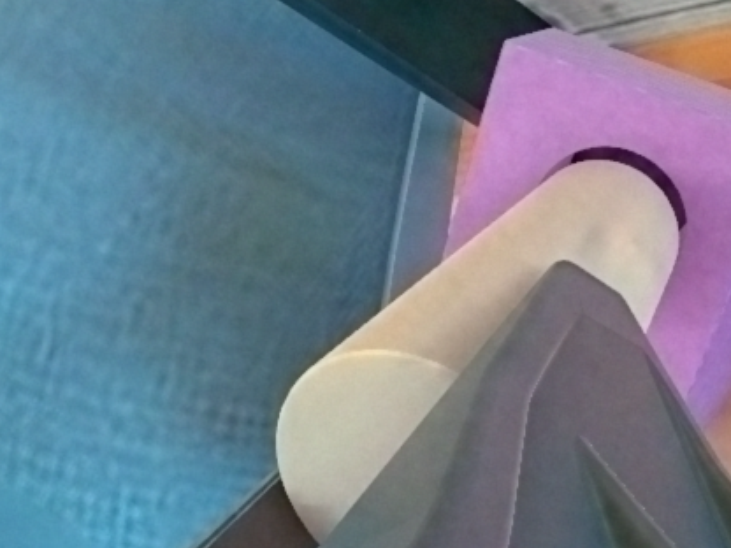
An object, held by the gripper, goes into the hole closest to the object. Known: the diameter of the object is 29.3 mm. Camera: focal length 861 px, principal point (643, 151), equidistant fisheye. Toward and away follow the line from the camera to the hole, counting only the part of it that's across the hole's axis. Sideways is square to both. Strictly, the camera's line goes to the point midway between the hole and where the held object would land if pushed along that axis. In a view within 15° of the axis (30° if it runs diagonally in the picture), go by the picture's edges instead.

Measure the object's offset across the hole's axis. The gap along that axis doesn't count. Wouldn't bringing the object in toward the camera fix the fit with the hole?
Yes
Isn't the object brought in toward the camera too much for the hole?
No
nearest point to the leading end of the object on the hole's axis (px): (605, 227)
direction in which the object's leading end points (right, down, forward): [0.16, -0.18, 0.97]
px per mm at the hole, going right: 5.2
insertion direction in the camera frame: [0.14, -0.20, 0.97]
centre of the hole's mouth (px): (607, 224)
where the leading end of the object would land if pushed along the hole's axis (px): (604, 232)
